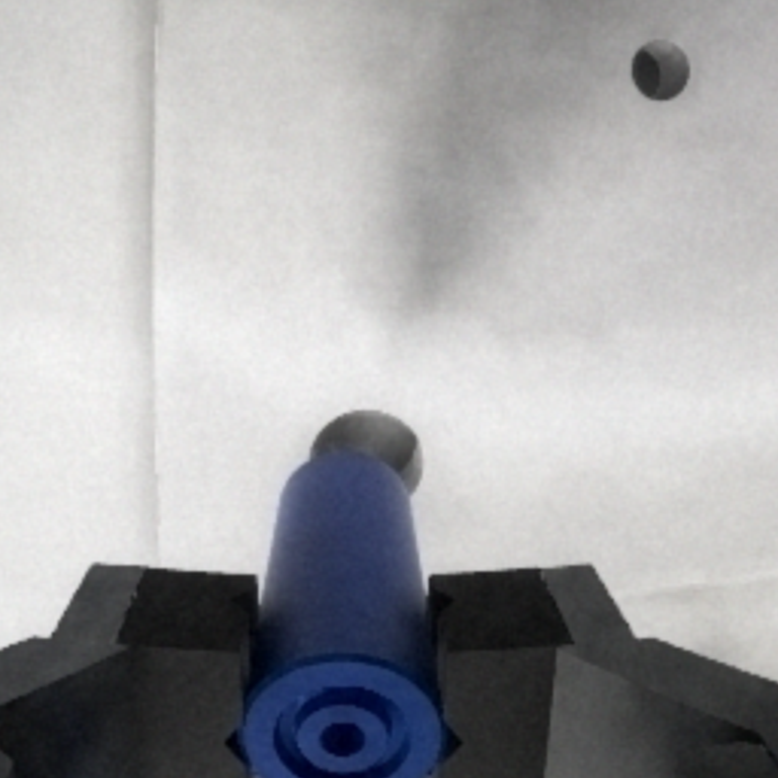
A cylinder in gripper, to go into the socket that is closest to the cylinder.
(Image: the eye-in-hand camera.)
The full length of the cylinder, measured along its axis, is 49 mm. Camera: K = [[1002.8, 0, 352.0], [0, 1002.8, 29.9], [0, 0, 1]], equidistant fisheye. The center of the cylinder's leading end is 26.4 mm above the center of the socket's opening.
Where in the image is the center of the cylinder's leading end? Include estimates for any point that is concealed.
(344, 510)

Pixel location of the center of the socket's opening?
(366, 463)

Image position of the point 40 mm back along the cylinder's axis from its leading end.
(343, 680)

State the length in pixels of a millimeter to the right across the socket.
6.8

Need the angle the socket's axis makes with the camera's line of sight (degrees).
19°

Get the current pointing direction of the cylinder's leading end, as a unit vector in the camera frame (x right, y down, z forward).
[0.00, 0.09, 1.00]

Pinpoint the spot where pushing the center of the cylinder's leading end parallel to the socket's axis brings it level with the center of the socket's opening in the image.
(344, 446)

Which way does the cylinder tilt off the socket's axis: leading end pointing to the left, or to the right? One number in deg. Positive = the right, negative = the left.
0

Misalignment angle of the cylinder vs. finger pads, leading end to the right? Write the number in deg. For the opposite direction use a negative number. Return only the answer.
1

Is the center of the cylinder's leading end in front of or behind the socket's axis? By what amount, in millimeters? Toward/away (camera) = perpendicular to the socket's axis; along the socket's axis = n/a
In front, 2.8 mm

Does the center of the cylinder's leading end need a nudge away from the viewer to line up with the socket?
Yes

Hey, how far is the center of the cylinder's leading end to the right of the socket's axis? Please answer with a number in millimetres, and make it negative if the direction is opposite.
-3.2

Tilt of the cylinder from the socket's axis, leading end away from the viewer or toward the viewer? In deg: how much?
Toward, 1°
